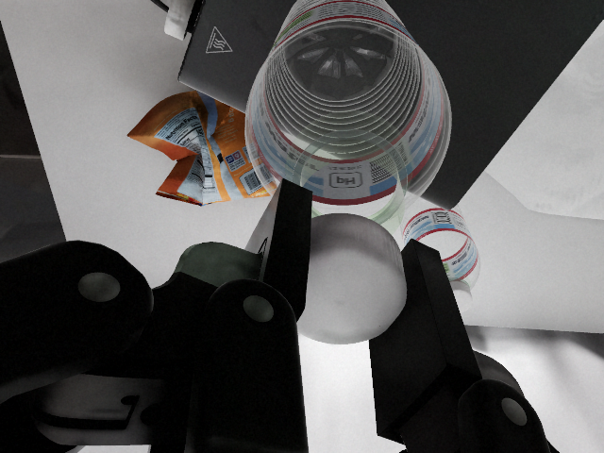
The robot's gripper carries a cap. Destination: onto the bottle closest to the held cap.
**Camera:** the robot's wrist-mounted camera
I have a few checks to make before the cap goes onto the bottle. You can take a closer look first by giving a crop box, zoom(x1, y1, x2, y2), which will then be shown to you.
zoom(160, 70, 500, 410)
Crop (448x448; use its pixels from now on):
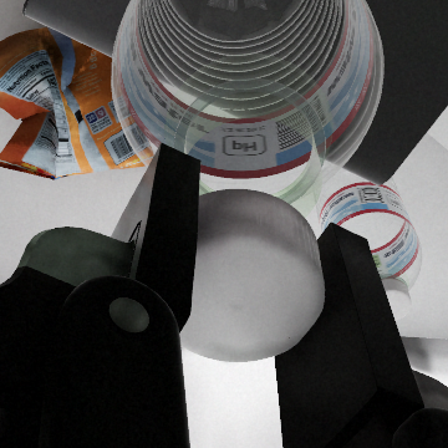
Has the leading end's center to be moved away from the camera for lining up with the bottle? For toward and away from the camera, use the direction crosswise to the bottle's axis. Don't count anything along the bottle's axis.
no
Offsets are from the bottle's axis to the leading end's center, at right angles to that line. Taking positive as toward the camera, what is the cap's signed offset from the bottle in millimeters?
-9.3 mm
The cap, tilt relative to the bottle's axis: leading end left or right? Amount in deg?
0.4 degrees left
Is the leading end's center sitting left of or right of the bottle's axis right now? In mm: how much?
2.8 mm left
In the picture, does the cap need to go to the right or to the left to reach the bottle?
It needs to go to the right.
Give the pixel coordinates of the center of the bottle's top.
(249, 152)
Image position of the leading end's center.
(235, 259)
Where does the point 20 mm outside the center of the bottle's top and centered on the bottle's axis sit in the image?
(252, 212)
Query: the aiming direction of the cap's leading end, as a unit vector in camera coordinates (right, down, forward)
[0.05, -0.54, 0.84]
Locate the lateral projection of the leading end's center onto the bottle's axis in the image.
(252, 211)
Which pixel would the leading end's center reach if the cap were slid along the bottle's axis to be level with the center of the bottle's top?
(235, 196)
